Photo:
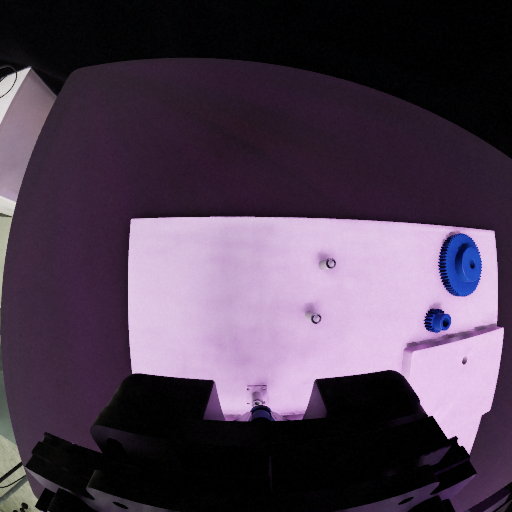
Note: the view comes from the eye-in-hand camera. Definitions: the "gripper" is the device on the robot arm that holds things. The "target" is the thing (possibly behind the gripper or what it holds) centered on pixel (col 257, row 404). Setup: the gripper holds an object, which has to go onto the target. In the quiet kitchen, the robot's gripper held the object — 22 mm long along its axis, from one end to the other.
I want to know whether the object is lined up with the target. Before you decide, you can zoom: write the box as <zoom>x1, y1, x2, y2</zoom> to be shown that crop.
<zoom>220, 340, 320, 440</zoom>
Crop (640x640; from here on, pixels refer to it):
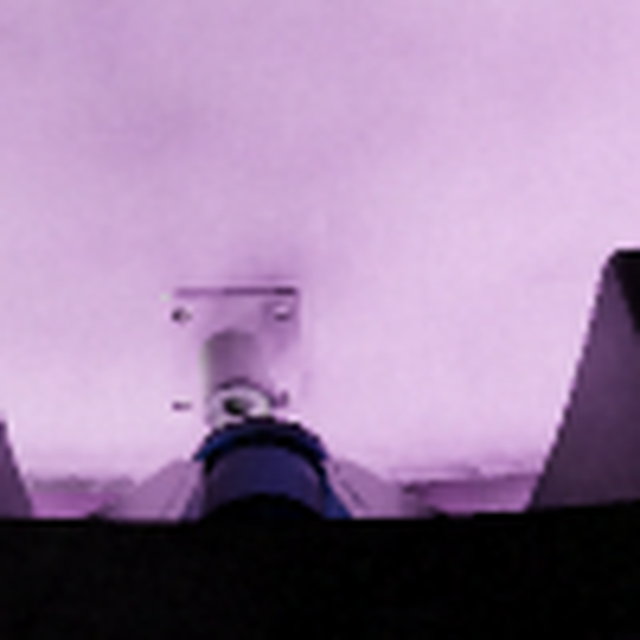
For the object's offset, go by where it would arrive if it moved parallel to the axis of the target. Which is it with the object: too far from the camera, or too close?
Too close to the camera, 6.4 mm.
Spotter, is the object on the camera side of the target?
Yes
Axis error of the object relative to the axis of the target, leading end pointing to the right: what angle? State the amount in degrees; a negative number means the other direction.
3.8
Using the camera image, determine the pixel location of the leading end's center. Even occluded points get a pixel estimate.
(261, 472)
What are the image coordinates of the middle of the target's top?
(239, 412)
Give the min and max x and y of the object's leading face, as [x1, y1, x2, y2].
[189, 413, 334, 529]
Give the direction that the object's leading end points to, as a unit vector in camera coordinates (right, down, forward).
[0.01, 0.06, 1.00]
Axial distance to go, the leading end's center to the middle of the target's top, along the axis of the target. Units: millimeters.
26.4 mm
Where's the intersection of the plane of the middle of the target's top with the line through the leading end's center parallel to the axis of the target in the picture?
(244, 363)
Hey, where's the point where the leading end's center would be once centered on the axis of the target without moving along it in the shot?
(255, 526)
